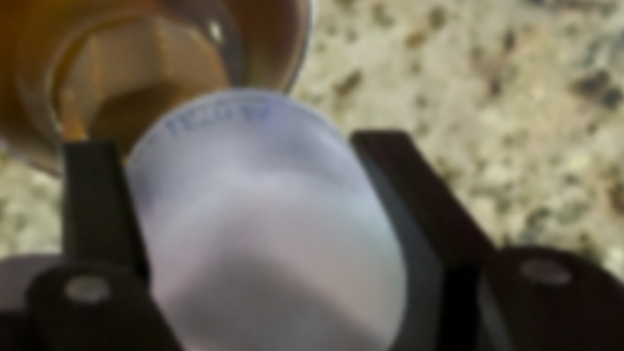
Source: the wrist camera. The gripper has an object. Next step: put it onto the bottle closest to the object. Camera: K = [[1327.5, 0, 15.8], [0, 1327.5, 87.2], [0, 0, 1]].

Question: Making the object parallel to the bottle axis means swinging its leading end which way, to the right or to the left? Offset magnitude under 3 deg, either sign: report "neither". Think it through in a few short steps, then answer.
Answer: Leading end at (240, 203)
20 mm back along its center line: (261, 283)
If it were straight, that would be at (264, 285)
The difference has a component of 2.5 px to the left
At about 9.18 px/mm, that's 2.5 / 9.18 = 0.3 mm
Its back end leans asin(0.3 / 20) = 1° that way, so its leading end points to the right
Final answer: neither
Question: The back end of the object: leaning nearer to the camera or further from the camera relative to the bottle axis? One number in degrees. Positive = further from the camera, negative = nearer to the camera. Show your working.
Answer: If it were straight, the object would be seen about 28° from end-on
It's seen about 27° from end-on
Its back end leans 28 - 27 = 1° nearer to the camera, so its leading end points further from the camera
Final answer: -1
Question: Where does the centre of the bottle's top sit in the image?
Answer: (158, 159)
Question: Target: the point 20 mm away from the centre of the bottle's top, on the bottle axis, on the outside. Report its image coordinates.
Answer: (170, 229)
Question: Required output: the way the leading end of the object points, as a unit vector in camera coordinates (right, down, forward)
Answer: [0.04, -0.36, 0.93]
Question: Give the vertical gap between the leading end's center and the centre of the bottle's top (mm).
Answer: 14.5 mm
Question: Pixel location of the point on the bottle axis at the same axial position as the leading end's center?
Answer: (167, 208)
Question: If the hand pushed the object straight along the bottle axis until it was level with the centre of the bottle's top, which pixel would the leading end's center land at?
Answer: (226, 154)
